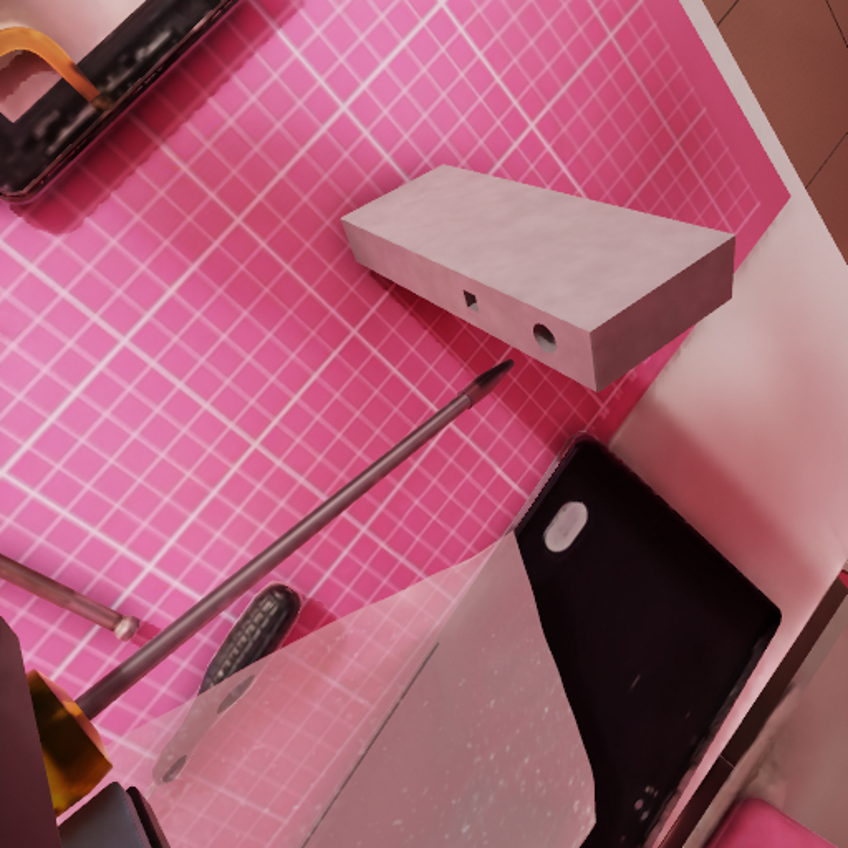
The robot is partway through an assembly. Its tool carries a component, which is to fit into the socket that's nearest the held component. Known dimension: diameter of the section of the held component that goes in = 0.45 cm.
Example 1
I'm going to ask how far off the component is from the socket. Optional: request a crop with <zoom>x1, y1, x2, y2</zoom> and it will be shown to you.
<zoom>390, 240, 570, 420</zoom>
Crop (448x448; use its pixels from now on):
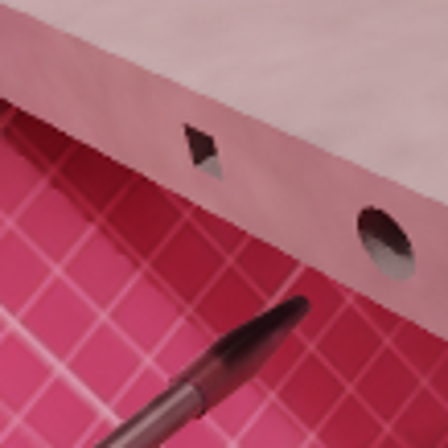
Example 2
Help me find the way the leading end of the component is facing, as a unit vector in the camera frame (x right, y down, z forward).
[0.63, -0.51, 0.58]
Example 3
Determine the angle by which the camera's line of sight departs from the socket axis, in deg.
61 deg
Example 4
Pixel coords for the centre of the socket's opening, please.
(386, 244)
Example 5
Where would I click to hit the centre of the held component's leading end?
(301, 304)
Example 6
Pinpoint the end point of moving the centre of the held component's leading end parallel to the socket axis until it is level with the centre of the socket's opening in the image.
(387, 248)
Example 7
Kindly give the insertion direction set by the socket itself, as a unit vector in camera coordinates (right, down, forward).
[0.80, -0.53, 0.27]
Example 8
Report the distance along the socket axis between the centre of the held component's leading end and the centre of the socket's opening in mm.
10 mm
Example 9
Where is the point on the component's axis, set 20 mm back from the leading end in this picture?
(160, 419)
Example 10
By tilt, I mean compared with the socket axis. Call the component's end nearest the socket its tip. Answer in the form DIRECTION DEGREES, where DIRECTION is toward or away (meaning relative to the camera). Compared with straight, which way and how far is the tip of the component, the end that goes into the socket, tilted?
away 20
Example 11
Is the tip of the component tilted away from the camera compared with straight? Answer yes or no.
yes
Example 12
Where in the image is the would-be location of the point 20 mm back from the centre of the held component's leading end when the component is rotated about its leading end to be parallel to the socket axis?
(115, 426)
